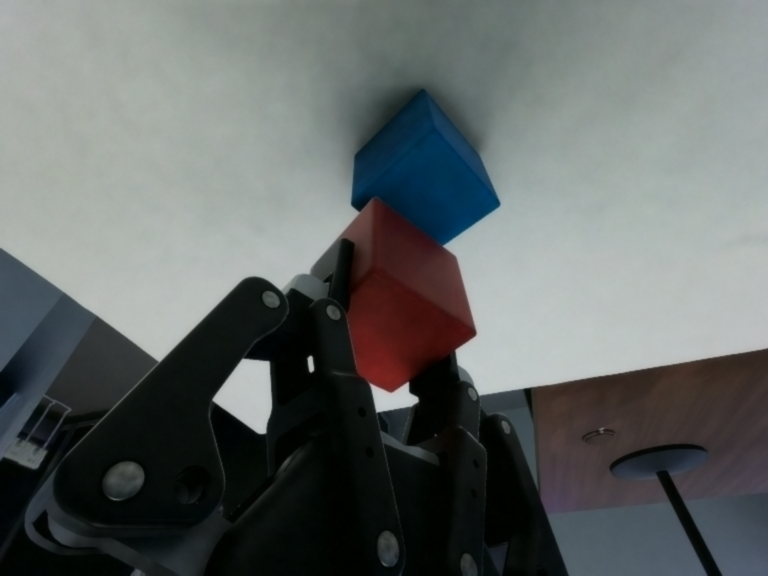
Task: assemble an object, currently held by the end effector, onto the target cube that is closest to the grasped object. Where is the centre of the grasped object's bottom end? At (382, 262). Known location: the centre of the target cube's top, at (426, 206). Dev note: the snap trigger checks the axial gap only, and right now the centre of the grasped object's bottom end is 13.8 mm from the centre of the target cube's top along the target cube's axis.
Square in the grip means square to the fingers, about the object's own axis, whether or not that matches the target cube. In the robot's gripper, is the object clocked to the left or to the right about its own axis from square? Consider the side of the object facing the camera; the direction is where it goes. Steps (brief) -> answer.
Across its leading end, its midline runs from (339, 233) to (421, 287)
Square in the fingers, that would run from (341, 232) to (419, 288)
So it's rolled about 2° to the left
So: Left
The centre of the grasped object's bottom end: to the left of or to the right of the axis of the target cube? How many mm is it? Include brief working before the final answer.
Leading end at (382, 262), target cube at (426, 206)
Gap along the axis ≈ 13.8 mm
Pushed straight on, it lands at (382, 243)
Its miss has a component of 47.4 px to the left
Scale that way ≈ 2.1 px/mm
Offset = 47.4 / 2.1 = 22.6 mm
So: Left, 22.6 mm
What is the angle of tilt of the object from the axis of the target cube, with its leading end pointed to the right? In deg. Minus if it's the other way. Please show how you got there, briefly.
Leading end at (382, 262)
30 mm back along its center line: (383, 306)
If it were straight, that would be at (384, 310)
The difference has a component of 0.1 px to the left
At about 2.42 px/mm, that's 0.1 / 2.42 = 0.0 mm
Its back end leans asin(0.0 / 30) = 0° that way
So: 0
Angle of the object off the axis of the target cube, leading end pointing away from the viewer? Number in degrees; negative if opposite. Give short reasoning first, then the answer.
If it were straight, the object would be seen about 42° from end-on
It's seen about 37° from end-on
Its back end leans 42 - 37 = 5° toward the viewer, so its leading end points away from the viewer
So: 5
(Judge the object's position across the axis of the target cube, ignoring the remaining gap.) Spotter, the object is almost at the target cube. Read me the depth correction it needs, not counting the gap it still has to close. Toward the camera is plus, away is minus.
+18.9 mm
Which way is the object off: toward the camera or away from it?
Away from the camera, 18.9 mm.
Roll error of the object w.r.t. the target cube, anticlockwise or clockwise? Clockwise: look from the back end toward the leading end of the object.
Anticlockwise
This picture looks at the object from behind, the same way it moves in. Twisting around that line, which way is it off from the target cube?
Counterclockwise.
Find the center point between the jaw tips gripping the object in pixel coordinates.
(385, 282)
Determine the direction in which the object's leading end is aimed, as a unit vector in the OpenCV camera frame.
[-0.01, -0.66, 0.75]
